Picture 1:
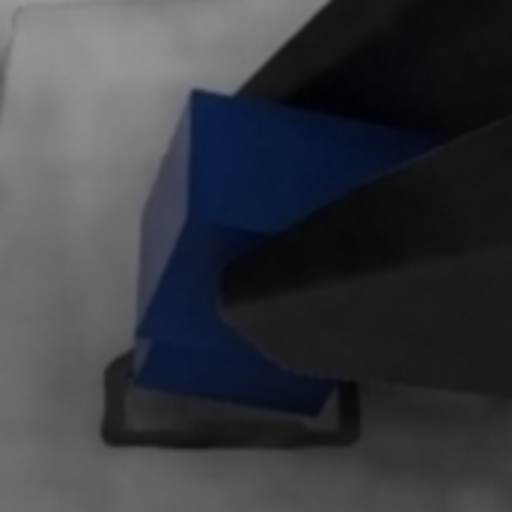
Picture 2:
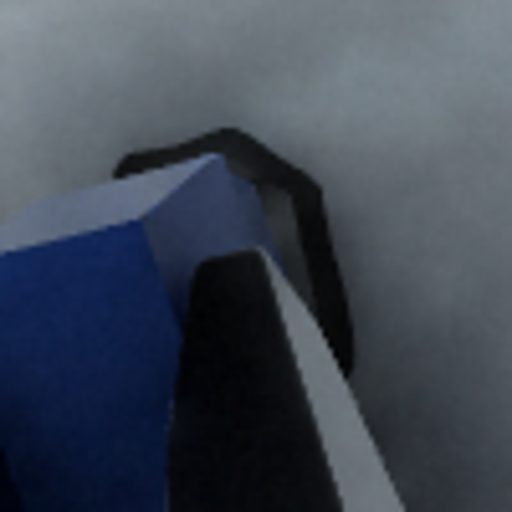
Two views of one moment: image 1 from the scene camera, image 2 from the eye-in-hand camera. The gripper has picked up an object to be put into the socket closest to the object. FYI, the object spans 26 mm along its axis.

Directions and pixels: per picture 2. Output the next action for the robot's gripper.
Tilt the object's rear end 2 deg right and 20 deg up in the image, pivoting on its leading end. Then guide it straight in.
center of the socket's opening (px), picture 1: x=231, y=385
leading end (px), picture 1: x=226, y=361
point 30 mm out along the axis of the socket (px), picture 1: x=213, y=134
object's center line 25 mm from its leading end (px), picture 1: x=317, y=187
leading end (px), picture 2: x=225, y=286
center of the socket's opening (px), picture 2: x=237, y=293
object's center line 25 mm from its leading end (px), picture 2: x=105, y=408
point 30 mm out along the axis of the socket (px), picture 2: x=106, y=262
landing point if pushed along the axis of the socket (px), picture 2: x=237, y=289
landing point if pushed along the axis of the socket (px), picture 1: x=228, y=385
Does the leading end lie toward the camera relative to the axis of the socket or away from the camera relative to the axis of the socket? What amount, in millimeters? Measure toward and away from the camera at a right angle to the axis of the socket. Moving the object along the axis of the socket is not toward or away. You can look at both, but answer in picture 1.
0 mm
